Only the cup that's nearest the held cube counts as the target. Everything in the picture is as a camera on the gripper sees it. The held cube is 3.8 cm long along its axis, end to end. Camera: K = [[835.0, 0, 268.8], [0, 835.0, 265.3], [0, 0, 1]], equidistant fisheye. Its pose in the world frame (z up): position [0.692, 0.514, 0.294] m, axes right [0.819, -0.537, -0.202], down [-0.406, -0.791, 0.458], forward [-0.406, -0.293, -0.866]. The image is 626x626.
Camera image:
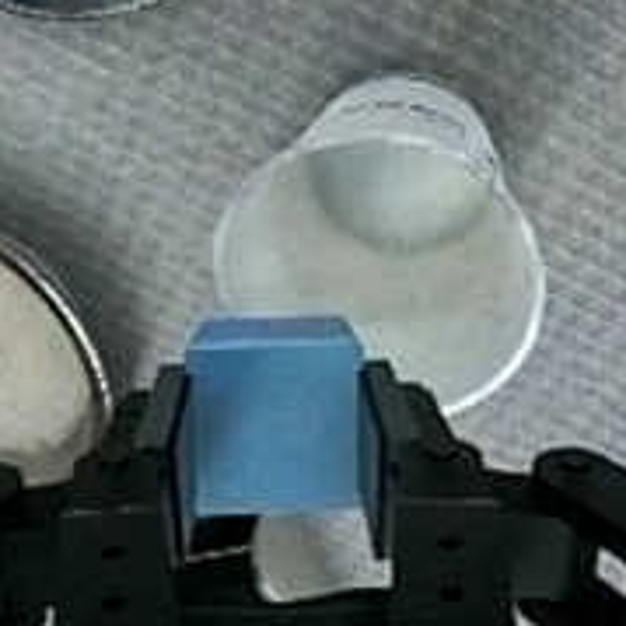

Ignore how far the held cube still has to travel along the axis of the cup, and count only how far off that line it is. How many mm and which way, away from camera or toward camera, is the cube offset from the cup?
22.8 mm away from the camera.
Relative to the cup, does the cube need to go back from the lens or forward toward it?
Forward toward the lens, 22.8 mm.
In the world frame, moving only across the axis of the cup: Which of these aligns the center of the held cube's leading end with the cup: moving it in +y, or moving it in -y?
+y
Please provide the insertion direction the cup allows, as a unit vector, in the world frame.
[0.00, 0.00, -1.00]
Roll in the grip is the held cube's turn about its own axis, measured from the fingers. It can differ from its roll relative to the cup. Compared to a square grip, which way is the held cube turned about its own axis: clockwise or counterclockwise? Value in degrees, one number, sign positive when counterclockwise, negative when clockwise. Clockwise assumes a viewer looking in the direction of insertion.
1
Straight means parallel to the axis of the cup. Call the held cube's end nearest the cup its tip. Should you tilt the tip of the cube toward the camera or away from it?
toward
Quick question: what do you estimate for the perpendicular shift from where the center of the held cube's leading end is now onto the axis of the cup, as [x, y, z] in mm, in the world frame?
[27.6, 5.1, 0.0]
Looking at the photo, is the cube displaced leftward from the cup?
Yes
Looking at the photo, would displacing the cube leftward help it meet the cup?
No
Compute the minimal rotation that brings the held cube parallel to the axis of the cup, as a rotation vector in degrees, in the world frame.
[14, -22, 0]
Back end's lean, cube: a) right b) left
a
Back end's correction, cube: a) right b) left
b
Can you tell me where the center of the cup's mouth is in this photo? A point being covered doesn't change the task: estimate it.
(375, 290)
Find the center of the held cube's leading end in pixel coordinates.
(274, 386)
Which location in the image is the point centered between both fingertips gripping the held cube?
(276, 422)
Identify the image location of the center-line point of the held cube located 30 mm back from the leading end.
(275, 420)
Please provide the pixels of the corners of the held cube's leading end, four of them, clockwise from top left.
(199, 318), (344, 313), (347, 451), (206, 456)
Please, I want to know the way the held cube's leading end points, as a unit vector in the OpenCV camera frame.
[0.00, -0.08, 1.00]
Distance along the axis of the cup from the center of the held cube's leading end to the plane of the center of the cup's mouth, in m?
0.0141 m
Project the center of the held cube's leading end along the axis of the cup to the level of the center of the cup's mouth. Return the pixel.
(286, 352)
